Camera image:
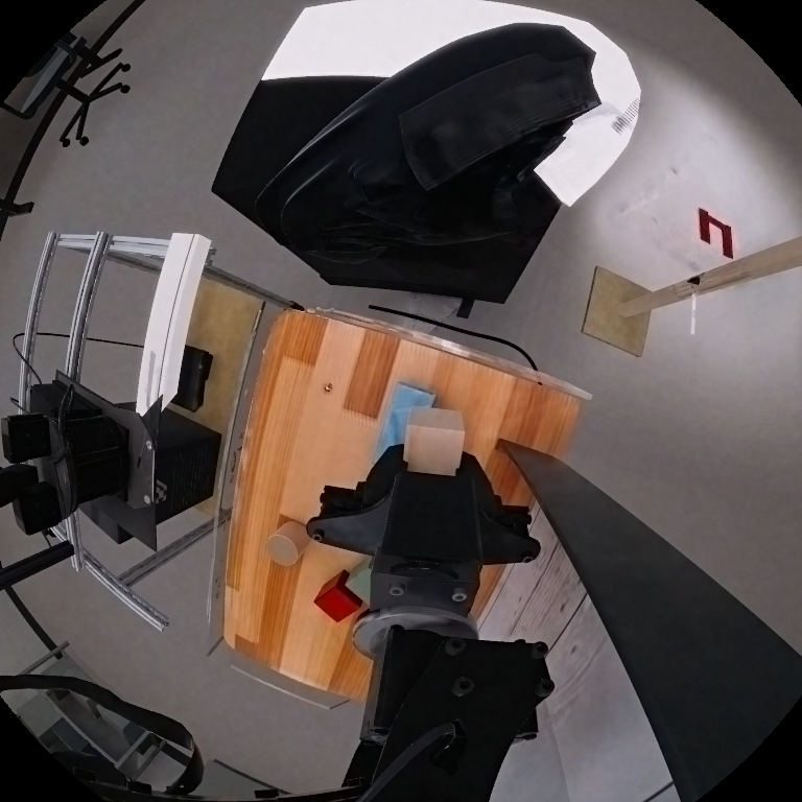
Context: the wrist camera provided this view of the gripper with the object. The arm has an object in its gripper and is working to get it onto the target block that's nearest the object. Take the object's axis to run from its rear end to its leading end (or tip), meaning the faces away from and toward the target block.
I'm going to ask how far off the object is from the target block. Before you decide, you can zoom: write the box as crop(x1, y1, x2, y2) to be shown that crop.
crop(330, 340, 570, 580)
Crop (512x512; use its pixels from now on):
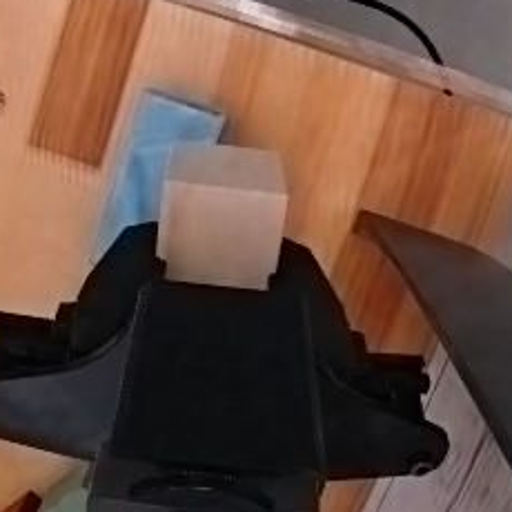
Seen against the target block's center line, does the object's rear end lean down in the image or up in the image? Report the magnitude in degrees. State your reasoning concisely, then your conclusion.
Leading end at [213, 246]
20 mm back along its center line: [211, 283]
If it were straight, that would be at [210, 263]
The difference has a component of 20.1 px down in the image
At about 3.8 px/mm, that's 20.1 / 3.8 = 5.3 mm
Its rear end leans asin(5.3 / 20) = 15° that way, so its leading end points up in the image
Answer: down, 15°
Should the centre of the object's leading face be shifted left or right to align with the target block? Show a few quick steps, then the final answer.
Leading end at [213, 246], target block at [156, 192]
Gap along the axis ≈ 27.8 mm
Pushed straight on, it lands at [217, 226]
Its miss has a component of 60.9 px right
Scale that way ≈ 3.15 px/mm
Offset = 60.9 / 3.15 = 19.3 mm
Answer: left
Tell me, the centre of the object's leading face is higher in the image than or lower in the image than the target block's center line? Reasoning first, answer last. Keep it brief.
Leading end at [213, 246], target block at [156, 192]
Gap along the axis ≈ 27.8 mm
Pushed straight on, it lands at [217, 226]
Its miss has a component of 32.5 px down in the image
Scale that way ≈ 3.12 px/mm
Offset = 32.5 / 3.12 = 10.4 mm
Answer: lower
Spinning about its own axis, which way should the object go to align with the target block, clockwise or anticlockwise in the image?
It should go clockwise.
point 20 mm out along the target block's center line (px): [148, 203]
